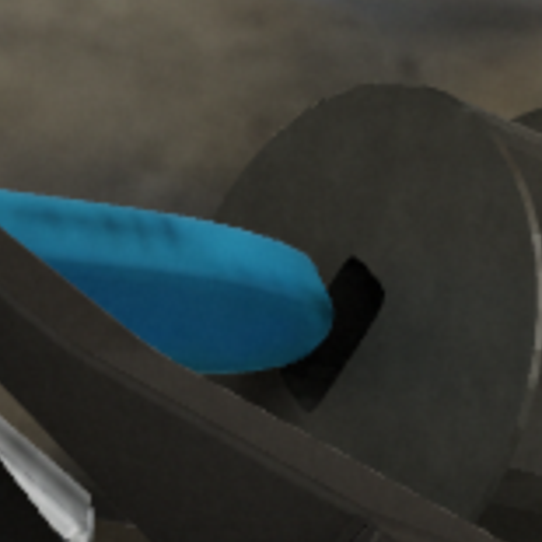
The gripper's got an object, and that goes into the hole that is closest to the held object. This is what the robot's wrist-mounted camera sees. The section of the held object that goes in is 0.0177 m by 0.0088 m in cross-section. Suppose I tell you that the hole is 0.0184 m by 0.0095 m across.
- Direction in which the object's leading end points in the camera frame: [0.78, 0.21, 0.60]

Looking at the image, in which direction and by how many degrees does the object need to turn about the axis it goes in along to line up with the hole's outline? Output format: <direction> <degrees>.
counterclockwise 16

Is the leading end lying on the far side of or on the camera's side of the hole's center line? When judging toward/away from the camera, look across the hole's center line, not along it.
Far side
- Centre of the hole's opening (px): (331, 334)
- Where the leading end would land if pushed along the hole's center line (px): (325, 319)
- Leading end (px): (314, 316)

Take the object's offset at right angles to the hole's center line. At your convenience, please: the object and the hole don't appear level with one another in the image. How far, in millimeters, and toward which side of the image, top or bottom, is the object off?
Toward the top, 1.4 mm

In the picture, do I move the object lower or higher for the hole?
Move it lower in the picture.
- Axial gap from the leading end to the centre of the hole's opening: 1.8 mm
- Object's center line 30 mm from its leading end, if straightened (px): (112, 257)

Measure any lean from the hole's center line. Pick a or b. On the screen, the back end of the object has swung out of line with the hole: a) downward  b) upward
a
